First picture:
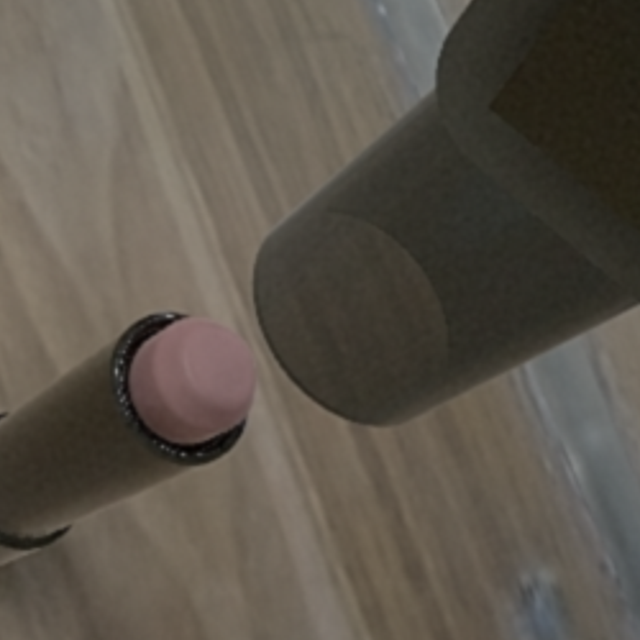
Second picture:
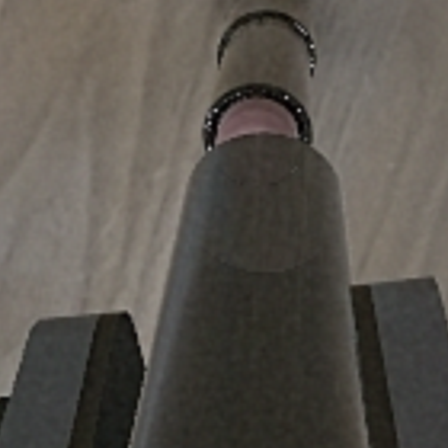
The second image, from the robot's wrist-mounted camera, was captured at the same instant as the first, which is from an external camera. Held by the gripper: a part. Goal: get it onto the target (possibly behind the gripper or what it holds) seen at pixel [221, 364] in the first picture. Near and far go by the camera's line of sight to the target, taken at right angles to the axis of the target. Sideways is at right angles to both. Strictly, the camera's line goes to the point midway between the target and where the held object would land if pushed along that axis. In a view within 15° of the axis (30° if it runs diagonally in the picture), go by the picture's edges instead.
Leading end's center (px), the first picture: (355, 314)
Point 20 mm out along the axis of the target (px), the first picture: (362, 283)
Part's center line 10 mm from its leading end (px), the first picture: (442, 255)
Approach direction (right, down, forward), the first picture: [-0.42, 0.28, 0.86]
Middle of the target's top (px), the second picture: (255, 155)
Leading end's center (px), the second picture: (264, 205)
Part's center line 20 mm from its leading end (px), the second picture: (258, 310)
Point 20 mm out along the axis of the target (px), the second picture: (247, 220)
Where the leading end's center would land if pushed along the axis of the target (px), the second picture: (268, 143)
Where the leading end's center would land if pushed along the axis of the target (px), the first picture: (218, 388)
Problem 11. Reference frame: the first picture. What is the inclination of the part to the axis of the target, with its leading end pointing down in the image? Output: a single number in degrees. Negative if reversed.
4
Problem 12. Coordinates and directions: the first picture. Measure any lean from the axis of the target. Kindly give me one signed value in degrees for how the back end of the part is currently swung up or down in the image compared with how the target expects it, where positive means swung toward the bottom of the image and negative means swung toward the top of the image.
-4°
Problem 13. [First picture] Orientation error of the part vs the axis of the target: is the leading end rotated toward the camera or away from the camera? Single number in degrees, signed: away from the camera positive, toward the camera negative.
1
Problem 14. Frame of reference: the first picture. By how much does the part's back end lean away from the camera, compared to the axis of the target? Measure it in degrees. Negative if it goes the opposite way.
-1
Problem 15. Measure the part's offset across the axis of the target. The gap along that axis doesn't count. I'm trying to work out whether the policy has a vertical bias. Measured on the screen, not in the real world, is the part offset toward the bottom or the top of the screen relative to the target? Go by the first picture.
Bottom
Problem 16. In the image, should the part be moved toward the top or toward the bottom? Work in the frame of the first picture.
Top
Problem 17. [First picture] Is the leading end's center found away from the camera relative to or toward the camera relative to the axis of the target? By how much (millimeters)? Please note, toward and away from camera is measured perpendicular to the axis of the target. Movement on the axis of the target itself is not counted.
1.7 mm toward
